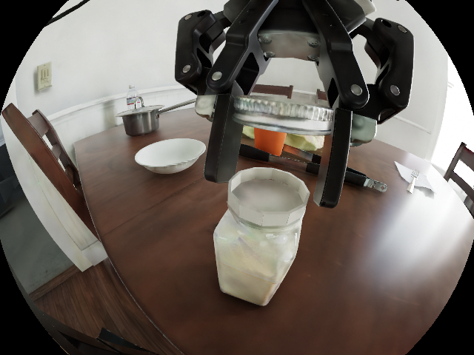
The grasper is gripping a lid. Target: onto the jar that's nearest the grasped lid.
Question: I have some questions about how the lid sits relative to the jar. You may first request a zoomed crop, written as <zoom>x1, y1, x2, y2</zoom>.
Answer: <zoom>220, 70, 390, 240</zoom>
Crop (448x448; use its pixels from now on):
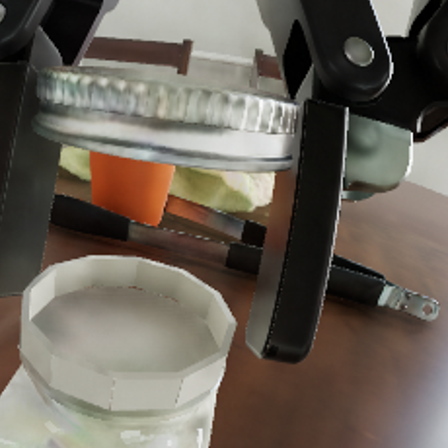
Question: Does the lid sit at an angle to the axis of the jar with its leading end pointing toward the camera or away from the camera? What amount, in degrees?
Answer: toward, 1 deg
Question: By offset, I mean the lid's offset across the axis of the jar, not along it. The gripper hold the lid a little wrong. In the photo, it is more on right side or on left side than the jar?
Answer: Right side
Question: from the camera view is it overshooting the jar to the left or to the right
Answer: to the right
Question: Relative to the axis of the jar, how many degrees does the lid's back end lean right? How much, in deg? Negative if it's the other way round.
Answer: 1
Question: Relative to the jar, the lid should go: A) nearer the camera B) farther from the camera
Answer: A
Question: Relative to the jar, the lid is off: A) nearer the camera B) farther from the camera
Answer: B
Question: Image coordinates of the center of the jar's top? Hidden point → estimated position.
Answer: (129, 305)
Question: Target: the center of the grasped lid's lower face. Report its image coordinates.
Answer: (164, 136)
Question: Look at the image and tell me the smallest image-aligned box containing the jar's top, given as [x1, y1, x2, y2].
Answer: [21, 255, 236, 379]
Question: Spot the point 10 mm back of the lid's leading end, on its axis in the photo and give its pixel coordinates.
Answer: (171, 77)
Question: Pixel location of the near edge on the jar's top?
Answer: (115, 377)
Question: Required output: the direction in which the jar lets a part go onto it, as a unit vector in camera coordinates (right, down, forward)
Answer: [-0.03, 0.86, 0.51]
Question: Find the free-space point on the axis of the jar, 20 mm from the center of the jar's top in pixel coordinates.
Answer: (144, 196)
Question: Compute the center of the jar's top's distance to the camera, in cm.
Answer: 7.8 cm
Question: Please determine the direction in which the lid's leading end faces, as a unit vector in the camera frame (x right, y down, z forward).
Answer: [-0.04, 0.86, 0.50]
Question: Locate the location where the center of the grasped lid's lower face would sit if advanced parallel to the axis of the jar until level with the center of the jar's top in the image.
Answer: (145, 280)
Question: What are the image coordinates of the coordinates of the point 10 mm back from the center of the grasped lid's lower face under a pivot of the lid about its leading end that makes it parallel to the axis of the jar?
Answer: (170, 77)
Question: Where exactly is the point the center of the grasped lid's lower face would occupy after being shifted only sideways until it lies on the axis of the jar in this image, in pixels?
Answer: (150, 145)
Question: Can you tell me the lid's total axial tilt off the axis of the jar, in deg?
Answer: 1 deg
